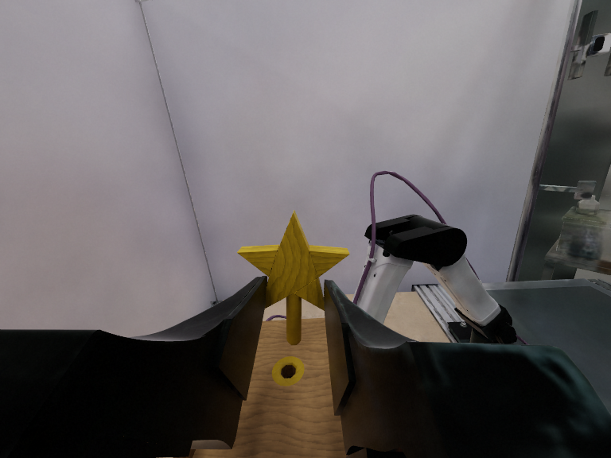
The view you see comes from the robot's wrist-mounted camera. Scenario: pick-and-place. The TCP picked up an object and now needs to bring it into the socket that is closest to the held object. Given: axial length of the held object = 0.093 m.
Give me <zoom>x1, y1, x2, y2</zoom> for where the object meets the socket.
<zoom>250, 290, 360, 400</zoom>
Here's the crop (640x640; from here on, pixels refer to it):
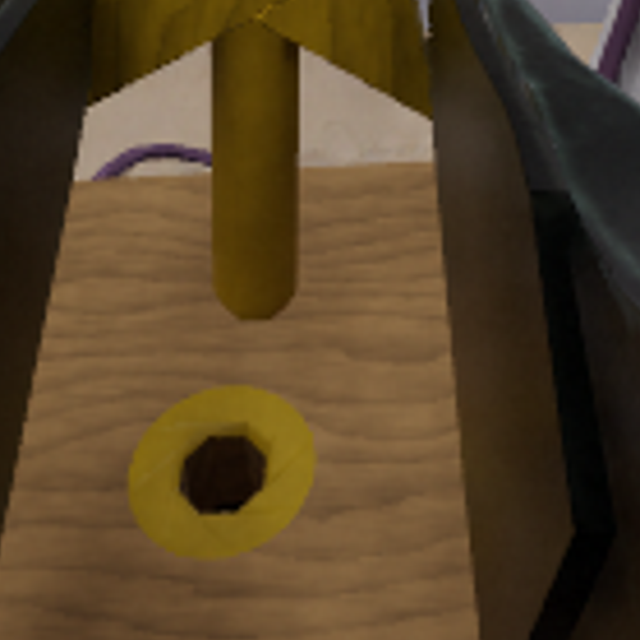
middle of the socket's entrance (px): [221, 467]
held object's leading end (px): [255, 298]
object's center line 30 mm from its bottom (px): [255, 78]
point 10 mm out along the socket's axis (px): [212, 406]
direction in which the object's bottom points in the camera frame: [-0.01, 0.97, 0.26]
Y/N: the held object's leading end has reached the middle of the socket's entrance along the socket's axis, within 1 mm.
no
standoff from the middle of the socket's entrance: 26 mm
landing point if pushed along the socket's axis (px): [278, 460]
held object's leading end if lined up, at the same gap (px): [196, 305]
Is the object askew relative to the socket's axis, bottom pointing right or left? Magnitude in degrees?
left, 7°
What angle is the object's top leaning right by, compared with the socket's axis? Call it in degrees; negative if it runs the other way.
7
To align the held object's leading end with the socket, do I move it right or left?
left
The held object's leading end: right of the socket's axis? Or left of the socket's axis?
right
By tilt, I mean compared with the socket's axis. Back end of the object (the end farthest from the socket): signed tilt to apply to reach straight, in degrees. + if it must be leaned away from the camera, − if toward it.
-2°
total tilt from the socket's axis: 7°
